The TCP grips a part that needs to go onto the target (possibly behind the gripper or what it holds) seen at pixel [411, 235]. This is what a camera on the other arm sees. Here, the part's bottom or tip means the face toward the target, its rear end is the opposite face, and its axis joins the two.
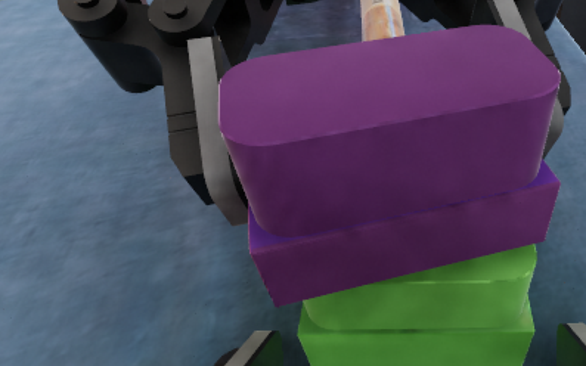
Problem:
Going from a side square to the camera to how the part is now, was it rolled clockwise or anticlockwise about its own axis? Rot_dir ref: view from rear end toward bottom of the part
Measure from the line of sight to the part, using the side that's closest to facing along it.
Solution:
anticlockwise

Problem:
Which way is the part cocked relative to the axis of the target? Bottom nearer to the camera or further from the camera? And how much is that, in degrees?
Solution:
nearer, 1.2°

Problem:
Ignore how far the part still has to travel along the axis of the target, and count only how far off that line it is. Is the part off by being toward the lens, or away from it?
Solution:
Away from the lens, 1.0 mm.

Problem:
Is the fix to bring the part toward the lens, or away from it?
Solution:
Toward the lens, 1.0 mm.

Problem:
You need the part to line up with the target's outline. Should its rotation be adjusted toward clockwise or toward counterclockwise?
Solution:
It should be adjusted toward clockwise.

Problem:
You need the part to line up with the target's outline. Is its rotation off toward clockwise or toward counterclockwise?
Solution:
It's off toward counterclockwise.

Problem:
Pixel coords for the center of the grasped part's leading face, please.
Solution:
(400, 225)

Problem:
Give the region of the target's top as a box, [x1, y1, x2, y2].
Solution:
[287, 194, 537, 285]

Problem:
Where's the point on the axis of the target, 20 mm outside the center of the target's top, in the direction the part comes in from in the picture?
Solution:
(409, 176)

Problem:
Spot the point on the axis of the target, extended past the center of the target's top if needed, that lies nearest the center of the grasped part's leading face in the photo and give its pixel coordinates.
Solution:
(411, 228)

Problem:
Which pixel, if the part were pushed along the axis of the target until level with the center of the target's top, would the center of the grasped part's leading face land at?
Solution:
(400, 233)

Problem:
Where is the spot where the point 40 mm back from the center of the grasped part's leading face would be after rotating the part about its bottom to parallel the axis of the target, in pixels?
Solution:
(389, 82)
